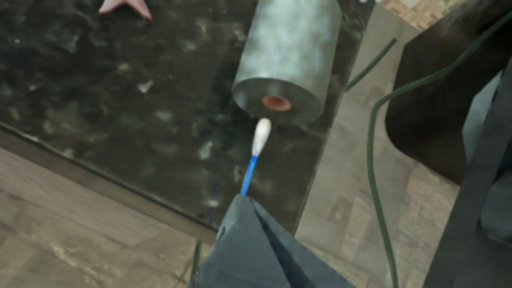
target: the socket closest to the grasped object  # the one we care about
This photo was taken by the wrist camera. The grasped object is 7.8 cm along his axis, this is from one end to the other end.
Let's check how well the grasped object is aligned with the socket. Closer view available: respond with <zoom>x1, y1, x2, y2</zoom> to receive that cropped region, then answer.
<zoom>210, 80, 310, 180</zoom>
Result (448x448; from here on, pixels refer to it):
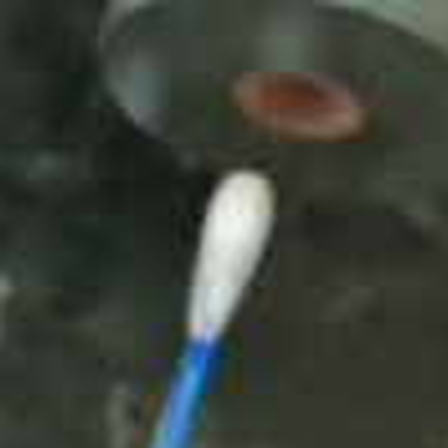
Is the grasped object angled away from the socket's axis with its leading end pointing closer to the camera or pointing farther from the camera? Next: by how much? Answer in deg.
closer, 9 degrees
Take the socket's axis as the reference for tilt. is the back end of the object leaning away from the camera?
yes
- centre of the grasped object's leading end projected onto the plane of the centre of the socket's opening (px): (266, 120)
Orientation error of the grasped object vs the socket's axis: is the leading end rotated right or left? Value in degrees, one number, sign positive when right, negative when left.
+3
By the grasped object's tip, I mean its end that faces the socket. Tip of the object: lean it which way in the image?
Left
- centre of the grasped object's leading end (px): (252, 175)
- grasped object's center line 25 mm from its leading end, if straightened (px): (188, 425)
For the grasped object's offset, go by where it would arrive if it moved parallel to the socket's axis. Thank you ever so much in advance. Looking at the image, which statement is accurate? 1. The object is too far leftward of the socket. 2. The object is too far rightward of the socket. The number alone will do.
1
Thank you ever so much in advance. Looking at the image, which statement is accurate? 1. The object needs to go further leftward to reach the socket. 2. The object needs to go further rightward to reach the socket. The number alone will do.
2
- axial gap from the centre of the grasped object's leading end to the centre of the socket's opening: 6 mm
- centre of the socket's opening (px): (298, 105)
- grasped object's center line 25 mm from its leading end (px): (173, 430)
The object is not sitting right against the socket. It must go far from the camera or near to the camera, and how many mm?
Near to the camera, by 4 mm.
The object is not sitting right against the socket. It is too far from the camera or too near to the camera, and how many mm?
Too far from the camera, by 4 mm.
